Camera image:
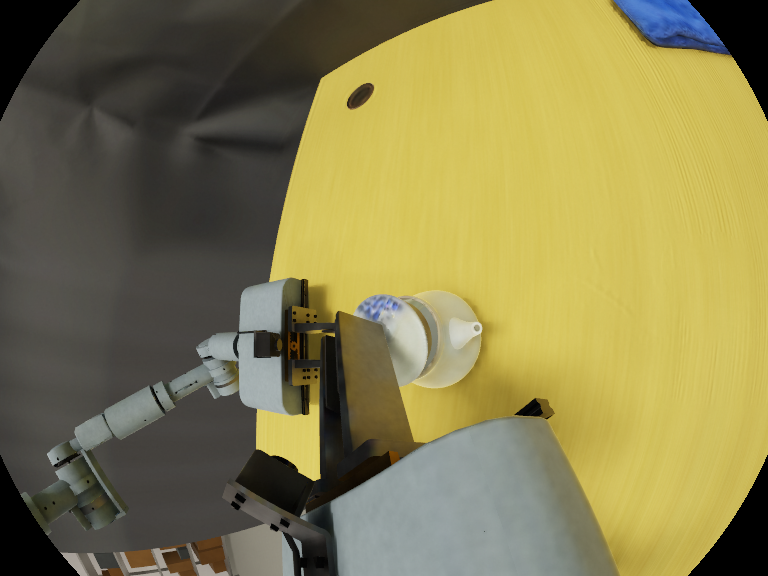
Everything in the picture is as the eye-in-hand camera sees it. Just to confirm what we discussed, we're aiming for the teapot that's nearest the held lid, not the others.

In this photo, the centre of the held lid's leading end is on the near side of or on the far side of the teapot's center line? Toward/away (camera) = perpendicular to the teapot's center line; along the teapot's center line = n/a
near side

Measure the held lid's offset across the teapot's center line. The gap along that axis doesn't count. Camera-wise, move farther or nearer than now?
Farther

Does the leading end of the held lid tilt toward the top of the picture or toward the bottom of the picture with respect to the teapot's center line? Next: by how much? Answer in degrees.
14° up

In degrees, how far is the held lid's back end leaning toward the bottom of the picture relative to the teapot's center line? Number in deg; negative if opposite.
14
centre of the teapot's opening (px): (401, 338)
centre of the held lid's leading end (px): (398, 336)
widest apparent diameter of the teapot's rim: 80 px
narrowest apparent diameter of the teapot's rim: 66 px
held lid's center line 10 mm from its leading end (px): (390, 340)
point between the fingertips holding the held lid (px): (351, 333)
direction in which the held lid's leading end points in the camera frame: [0.60, -0.08, 0.80]
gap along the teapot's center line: 7.5 mm
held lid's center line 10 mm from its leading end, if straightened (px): (390, 336)
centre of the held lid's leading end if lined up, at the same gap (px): (395, 337)
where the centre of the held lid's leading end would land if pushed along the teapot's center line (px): (404, 337)
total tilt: 14°
